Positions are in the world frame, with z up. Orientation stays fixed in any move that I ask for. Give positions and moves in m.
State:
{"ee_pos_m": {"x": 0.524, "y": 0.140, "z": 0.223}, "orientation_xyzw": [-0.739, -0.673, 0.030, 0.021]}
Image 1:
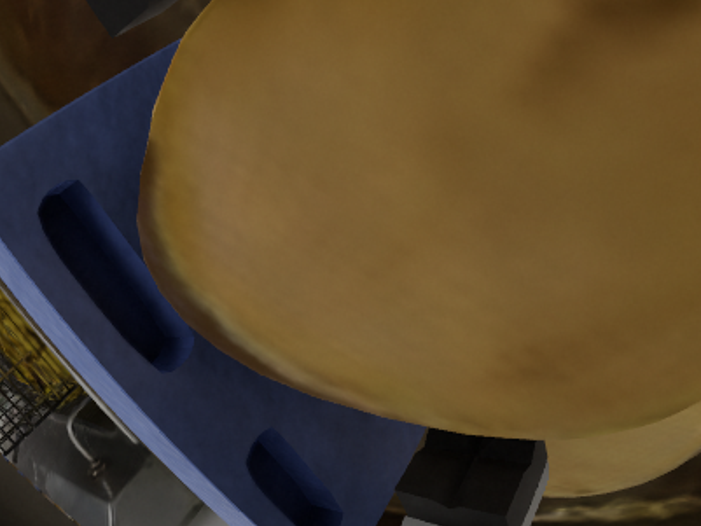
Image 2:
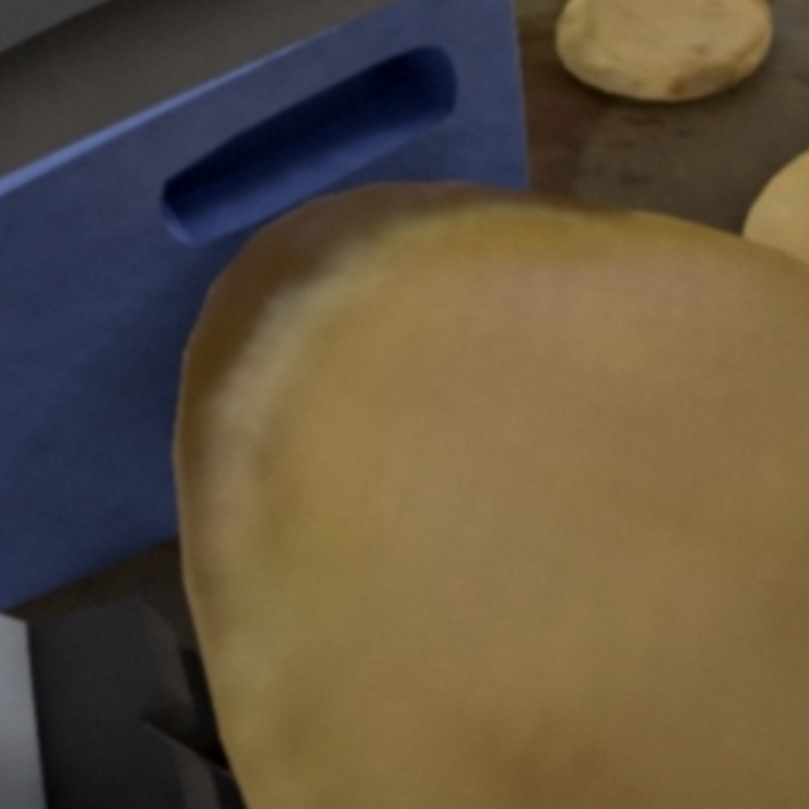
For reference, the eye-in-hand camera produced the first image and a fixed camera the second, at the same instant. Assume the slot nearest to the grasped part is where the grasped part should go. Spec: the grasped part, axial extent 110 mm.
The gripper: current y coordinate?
0.140 m
